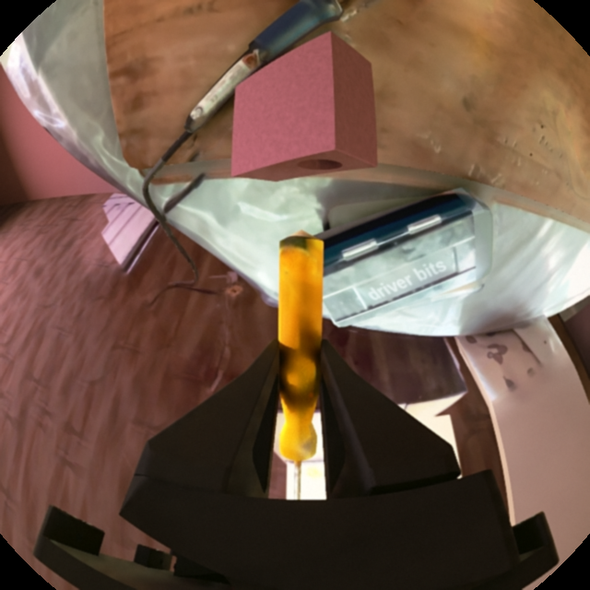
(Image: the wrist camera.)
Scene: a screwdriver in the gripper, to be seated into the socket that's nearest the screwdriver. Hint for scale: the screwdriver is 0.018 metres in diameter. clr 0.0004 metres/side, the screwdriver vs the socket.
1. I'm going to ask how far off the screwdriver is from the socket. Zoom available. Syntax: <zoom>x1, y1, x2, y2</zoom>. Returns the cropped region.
<zoom>160, 80, 450, 370</zoom>
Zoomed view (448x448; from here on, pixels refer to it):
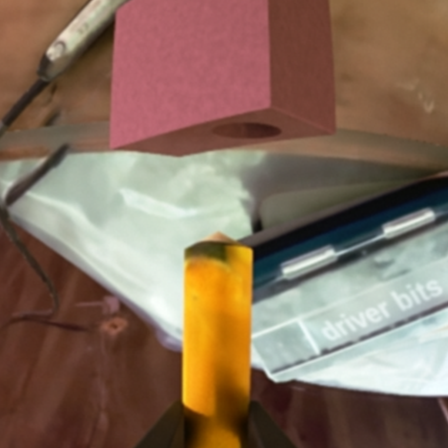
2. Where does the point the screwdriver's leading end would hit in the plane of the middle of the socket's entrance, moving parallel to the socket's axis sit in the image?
(219, 130)
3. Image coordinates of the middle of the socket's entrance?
(246, 131)
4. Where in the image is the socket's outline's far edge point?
(245, 138)
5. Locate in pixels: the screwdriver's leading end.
(218, 231)
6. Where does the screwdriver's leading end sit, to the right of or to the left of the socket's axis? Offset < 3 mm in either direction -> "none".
Left
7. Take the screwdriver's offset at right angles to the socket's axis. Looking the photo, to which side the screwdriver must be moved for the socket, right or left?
Right
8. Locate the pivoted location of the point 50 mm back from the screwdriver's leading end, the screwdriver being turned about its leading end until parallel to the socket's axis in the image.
(216, 404)
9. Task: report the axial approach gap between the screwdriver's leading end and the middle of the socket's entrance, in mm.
27.6 mm
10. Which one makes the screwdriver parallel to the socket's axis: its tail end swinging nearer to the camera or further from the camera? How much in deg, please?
Further, 11 degrees
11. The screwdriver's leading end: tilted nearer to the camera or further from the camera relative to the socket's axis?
Further
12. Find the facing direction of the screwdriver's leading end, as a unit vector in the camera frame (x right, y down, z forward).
[0.01, -1.00, -0.07]
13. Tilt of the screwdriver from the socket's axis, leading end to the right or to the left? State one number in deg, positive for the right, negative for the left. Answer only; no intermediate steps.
0
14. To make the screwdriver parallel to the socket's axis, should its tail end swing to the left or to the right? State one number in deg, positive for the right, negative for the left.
0
